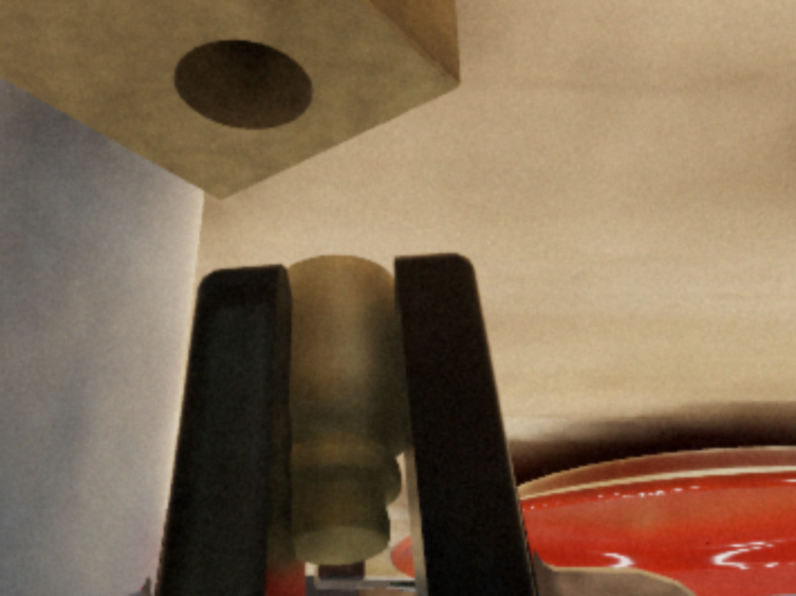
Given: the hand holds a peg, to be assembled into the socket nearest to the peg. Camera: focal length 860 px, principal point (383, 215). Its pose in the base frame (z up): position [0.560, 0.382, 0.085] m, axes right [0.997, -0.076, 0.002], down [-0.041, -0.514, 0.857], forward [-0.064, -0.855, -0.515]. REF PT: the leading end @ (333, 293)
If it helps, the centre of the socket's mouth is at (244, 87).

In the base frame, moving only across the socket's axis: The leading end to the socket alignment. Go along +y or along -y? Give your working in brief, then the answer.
Move right ≈ -10.7 mm, along [0.98, -0.21, 0.00]
Move farther from the camera ≈ 0.7 mm, along [-0.21, -0.98, 0.00]
y: -10.7 × -0.21 + 0.7 × -0.98 = 1.6 mm
Answer: +y

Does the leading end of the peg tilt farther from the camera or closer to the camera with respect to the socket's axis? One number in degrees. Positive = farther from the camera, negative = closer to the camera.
11

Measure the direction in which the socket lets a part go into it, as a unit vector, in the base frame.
[0.00, 0.00, -1.00]

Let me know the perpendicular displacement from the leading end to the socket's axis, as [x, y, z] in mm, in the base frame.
[-10.6, 1.6, 0.0]

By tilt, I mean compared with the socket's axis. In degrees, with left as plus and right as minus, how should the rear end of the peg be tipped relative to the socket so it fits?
+2°

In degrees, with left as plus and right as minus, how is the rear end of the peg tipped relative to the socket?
-2°

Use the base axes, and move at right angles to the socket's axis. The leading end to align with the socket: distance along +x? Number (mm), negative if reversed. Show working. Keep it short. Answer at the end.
Move right ≈ -10.7 mm, along [0.98, -0.21, 0.00]
Move farther from the camera ≈ 0.7 mm, along [-0.21, -0.98, 0.00]
x: -10.7 × 0.98 + 0.7 × -0.21 = -10.6 mm
Answer: -10.6

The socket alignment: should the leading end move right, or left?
left

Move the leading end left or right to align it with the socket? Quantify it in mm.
10.7 mm left

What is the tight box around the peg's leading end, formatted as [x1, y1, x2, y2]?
[265, 250, 402, 332]

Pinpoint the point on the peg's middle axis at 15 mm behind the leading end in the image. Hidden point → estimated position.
(338, 434)

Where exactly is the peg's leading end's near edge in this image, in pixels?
(339, 250)

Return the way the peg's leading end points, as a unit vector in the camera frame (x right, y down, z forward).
[-0.06, -0.75, 0.66]

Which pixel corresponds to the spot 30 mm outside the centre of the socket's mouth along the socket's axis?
(218, 336)

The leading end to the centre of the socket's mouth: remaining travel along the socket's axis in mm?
25.3 mm

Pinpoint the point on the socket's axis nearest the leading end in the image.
(223, 290)

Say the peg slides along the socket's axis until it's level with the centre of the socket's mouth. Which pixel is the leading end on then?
(340, 91)

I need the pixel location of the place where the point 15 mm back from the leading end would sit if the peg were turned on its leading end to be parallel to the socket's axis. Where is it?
(329, 446)

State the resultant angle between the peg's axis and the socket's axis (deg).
11
